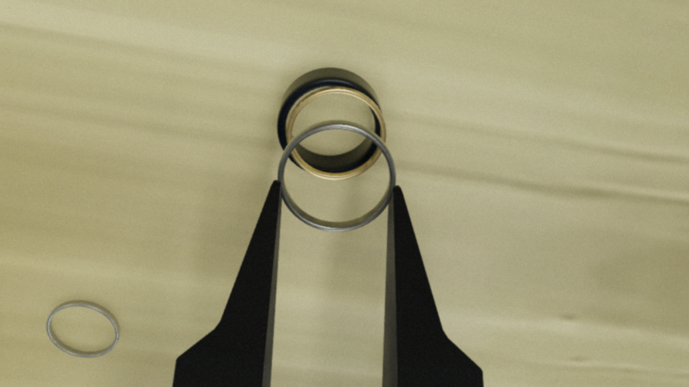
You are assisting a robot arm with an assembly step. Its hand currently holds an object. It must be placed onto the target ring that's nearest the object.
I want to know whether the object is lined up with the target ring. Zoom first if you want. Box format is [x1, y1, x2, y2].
[150, 0, 460, 310]
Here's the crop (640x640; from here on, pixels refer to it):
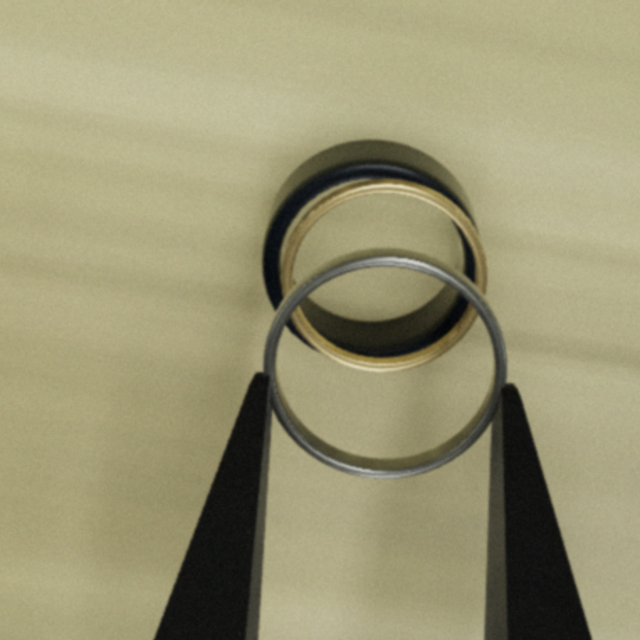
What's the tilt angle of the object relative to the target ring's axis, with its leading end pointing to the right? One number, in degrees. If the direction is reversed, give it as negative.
1
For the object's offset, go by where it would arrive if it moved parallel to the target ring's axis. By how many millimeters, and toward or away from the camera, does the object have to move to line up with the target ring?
3 mm away from the camera.
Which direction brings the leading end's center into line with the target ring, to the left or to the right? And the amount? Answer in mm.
0 mm
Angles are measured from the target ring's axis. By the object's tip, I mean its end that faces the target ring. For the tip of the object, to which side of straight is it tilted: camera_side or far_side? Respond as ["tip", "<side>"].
["tip", "far_side"]
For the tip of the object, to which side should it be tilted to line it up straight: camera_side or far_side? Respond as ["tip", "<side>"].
["tip", "camera_side"]
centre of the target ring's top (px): (384, 282)
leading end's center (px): (385, 361)
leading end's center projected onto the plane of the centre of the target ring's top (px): (380, 257)
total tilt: 5°
